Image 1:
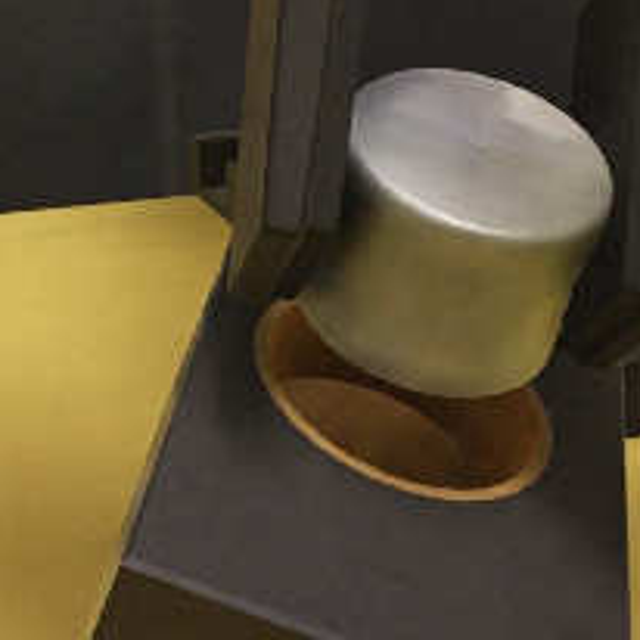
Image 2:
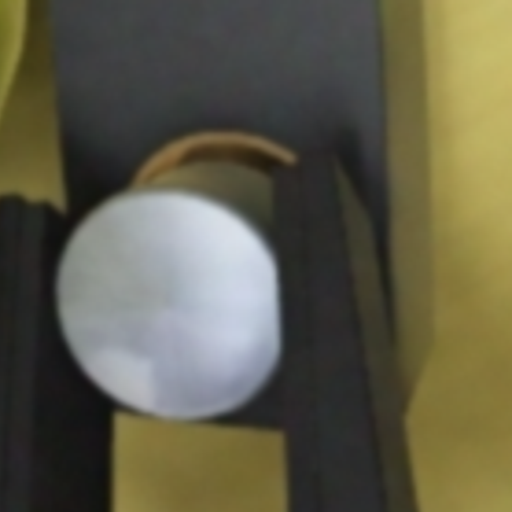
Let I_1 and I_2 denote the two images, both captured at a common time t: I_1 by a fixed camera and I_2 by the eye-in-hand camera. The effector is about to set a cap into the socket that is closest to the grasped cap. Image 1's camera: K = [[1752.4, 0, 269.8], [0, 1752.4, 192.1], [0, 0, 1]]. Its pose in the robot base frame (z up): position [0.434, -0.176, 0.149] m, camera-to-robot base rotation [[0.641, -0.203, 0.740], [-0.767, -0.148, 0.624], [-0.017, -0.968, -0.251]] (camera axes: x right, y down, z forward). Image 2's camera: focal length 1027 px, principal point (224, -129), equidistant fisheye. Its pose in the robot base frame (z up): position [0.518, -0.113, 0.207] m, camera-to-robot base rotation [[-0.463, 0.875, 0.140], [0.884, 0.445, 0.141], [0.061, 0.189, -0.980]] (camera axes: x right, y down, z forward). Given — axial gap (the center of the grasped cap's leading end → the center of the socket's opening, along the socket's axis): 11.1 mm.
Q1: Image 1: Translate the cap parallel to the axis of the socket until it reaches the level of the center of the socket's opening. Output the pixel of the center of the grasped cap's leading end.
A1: (384, 387)
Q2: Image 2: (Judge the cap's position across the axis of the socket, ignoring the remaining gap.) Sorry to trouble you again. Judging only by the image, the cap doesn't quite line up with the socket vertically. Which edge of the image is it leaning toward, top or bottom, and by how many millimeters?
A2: Top, 1.8 mm
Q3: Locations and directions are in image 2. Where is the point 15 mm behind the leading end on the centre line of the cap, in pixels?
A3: (186, 293)
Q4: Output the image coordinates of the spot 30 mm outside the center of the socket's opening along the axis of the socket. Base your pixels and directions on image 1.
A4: (509, 169)
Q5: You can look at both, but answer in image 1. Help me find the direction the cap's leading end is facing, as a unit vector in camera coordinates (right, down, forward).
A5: [-0.22, 0.78, 0.58]
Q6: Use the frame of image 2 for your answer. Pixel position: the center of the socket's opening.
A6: (230, 249)
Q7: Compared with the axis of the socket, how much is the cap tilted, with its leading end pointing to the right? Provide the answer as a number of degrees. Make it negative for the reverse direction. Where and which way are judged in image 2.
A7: -5
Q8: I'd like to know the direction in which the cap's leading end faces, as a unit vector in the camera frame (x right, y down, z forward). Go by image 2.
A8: [0.25, 0.13, 0.96]
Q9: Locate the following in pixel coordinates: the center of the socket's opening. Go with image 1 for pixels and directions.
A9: (404, 385)
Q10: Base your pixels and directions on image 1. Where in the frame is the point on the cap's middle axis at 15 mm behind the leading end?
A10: (460, 201)
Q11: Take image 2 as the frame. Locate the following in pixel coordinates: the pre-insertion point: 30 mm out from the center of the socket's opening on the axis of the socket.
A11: (147, 326)
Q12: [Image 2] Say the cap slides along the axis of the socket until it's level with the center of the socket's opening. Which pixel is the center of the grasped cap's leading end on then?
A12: (244, 239)
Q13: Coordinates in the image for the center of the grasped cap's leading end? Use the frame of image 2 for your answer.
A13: (218, 264)
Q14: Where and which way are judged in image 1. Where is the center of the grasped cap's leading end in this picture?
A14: (421, 310)
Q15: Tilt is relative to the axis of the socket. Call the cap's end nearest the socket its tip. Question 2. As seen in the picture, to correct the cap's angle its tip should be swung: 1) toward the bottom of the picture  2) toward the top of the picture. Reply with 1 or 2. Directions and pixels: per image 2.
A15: 2
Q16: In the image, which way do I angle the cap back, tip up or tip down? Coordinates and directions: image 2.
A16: Tip up
